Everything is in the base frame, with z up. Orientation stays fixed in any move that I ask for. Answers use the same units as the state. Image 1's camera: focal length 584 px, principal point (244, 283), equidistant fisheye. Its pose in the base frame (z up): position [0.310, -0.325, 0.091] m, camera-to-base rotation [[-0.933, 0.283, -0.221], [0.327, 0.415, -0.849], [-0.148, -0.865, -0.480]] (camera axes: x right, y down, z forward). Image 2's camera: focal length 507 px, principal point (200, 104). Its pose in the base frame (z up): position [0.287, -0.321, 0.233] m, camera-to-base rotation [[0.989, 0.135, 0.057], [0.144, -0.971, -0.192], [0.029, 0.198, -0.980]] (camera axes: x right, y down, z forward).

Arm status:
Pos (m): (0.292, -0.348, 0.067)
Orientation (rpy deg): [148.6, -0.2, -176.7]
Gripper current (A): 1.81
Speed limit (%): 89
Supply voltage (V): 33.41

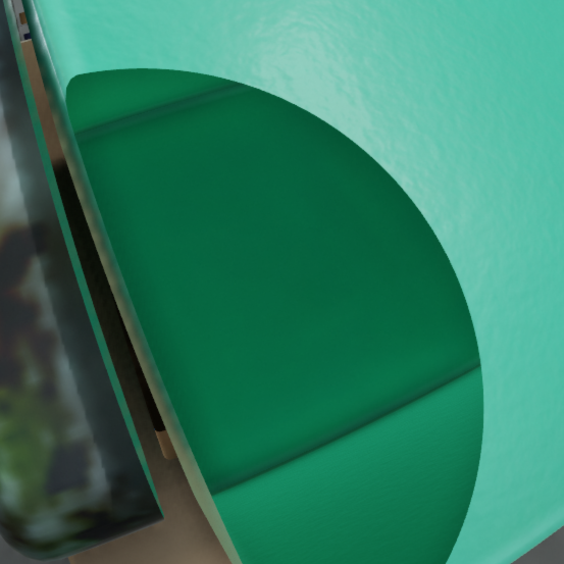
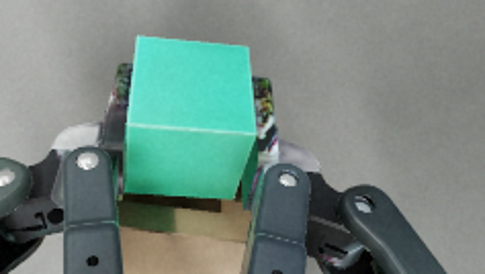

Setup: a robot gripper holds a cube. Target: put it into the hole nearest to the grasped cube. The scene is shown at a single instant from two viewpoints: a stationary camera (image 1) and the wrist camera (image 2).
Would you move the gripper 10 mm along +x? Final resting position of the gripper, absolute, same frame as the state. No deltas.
(0.302, -0.348, 0.067)
